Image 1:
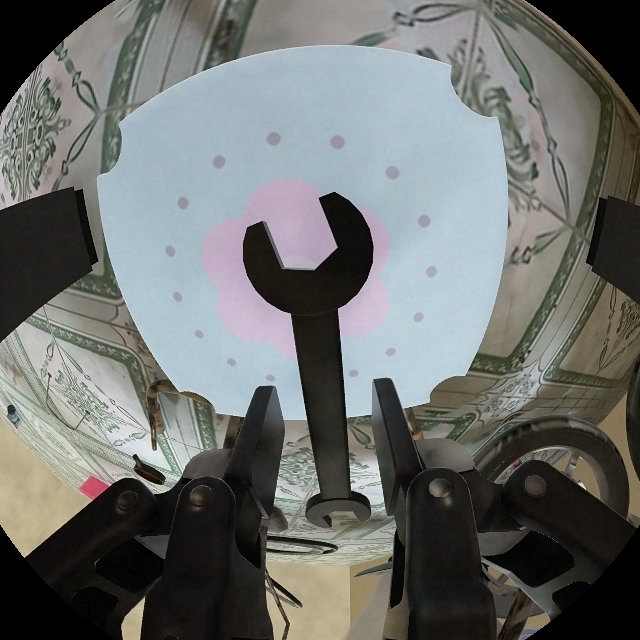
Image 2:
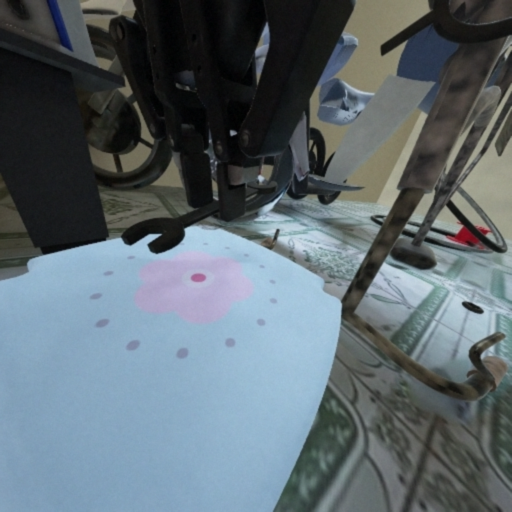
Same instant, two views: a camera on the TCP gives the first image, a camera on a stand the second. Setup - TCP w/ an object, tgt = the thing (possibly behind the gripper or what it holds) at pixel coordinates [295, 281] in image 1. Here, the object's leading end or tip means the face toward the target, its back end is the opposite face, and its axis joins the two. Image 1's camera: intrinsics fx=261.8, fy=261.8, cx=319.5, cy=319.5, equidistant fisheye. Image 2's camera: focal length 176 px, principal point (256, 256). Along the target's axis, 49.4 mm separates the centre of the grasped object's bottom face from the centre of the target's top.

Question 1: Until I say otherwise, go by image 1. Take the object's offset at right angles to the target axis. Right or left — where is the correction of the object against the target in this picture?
Left
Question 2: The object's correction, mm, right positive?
-17.5 mm
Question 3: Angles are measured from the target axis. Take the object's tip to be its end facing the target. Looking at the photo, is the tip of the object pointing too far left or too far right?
It's pointing too far right.
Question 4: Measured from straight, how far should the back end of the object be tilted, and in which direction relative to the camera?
15°, away from the camera
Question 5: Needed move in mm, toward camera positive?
27.0 mm
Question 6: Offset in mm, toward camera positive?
-27.0 mm
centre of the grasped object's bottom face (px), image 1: (330, 418)
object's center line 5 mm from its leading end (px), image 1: (330, 427)
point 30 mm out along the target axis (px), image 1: (286, 317)
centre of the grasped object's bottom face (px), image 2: (220, 208)
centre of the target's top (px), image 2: (198, 277)
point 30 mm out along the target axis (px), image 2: (199, 243)
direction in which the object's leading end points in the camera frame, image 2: [-0.01, 0.77, 0.64]
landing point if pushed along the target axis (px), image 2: (216, 259)
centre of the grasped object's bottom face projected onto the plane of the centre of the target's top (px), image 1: (329, 335)
